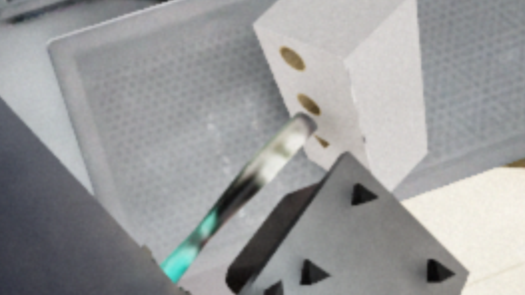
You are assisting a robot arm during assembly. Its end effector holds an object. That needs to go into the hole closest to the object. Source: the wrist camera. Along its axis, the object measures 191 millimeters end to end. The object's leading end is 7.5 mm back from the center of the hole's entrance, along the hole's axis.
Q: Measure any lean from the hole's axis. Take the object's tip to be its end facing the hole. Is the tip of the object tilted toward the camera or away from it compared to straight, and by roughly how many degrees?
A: Away from the camera, 8°

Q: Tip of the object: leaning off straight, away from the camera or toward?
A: Away

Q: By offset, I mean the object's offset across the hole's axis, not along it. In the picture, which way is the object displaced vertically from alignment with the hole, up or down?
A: Down

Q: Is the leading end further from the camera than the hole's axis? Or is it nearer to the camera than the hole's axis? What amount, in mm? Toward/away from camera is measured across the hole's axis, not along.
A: Hard to tell from this view: somewhere between 5.0 mm nearer and 5.0 mm further. A closer look or another angle would help.

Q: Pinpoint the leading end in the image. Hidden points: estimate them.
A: (306, 121)

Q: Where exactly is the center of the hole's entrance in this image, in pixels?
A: (308, 104)

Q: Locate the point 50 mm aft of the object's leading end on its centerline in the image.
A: (225, 203)

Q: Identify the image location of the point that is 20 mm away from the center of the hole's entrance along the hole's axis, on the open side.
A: (276, 136)

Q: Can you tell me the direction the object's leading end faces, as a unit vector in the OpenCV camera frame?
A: [0.72, -0.64, 0.24]

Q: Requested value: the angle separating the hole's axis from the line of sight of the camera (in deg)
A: 68°

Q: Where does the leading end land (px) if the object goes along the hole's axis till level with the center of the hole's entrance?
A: (318, 109)

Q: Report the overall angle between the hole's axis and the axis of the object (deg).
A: 8°
